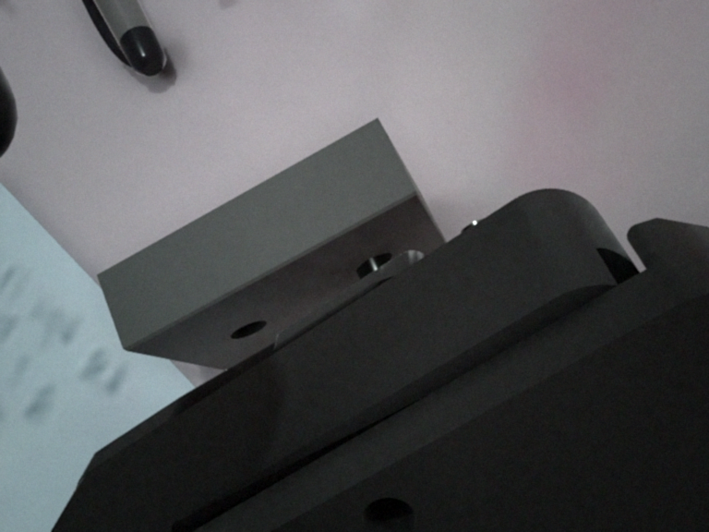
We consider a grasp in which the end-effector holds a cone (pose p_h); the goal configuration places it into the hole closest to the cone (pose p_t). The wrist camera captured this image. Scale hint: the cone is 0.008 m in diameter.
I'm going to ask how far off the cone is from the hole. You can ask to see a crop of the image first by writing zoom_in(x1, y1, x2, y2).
zoom_in(320, 210, 420, 310)
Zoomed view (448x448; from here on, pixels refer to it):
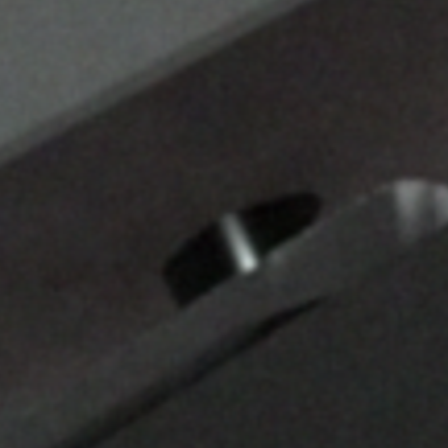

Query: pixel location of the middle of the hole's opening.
[242, 238]

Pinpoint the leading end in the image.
[236, 241]

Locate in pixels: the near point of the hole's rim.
[230, 214]

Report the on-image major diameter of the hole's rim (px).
177

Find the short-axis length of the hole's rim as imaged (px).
53

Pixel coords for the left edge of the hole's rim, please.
[160, 278]

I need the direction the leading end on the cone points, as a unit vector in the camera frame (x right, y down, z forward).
[-0.40, -0.82, 0.41]

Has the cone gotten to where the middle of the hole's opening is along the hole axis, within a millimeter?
yes

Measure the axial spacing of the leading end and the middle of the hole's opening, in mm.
0

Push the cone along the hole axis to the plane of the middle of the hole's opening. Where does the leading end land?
[232, 233]

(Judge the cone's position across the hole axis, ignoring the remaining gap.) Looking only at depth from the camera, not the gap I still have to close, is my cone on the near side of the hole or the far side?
It's on the near side.

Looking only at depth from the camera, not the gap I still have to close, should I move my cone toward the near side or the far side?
Toward the far side.

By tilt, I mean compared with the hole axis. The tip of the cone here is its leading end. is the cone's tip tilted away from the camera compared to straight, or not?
yes

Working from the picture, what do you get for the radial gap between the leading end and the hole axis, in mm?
2
